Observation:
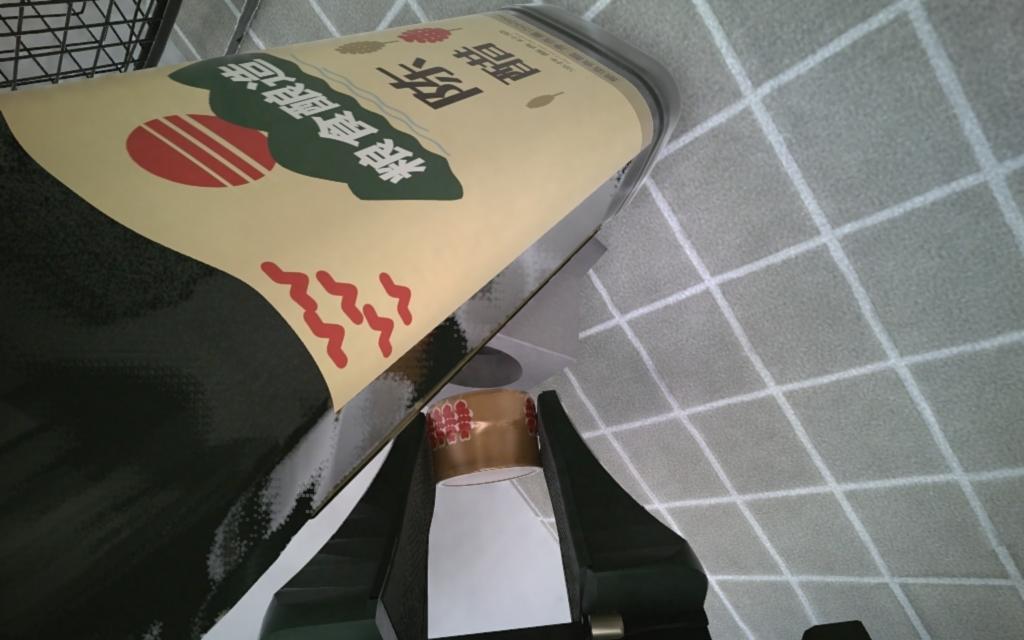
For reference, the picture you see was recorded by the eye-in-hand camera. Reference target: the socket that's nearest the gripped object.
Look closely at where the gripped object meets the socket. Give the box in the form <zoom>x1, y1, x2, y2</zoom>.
<zoom>330, 250, 590, 510</zoom>
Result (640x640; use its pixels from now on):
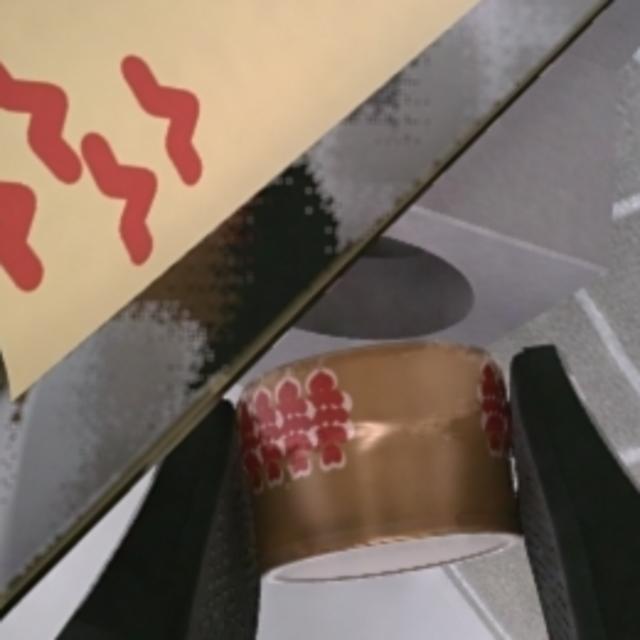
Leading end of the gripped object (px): [369, 379]
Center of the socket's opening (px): [344, 288]
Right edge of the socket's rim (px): [473, 305]
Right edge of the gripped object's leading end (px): [499, 364]
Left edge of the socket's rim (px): [214, 270]
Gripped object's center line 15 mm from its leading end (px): [384, 499]
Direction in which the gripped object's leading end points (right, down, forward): [-0.15, -0.91, 0.39]
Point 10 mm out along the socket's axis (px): [334, 357]
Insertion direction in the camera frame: [0.09, -0.86, 0.50]
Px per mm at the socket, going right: 7.4
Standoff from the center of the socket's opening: 14.5 mm
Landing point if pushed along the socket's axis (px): [382, 276]
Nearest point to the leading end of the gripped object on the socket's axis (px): [329, 389]
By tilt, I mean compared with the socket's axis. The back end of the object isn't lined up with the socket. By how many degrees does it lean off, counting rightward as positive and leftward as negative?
+15°
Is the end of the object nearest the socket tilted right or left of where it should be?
left
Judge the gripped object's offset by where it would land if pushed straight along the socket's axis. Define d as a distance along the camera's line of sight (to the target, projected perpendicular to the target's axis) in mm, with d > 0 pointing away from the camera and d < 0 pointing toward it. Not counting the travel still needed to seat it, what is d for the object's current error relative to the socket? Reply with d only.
-5.3
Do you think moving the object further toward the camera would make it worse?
Yes
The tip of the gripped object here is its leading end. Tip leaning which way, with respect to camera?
Toward the camera.
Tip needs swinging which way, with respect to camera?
Away from the camera.
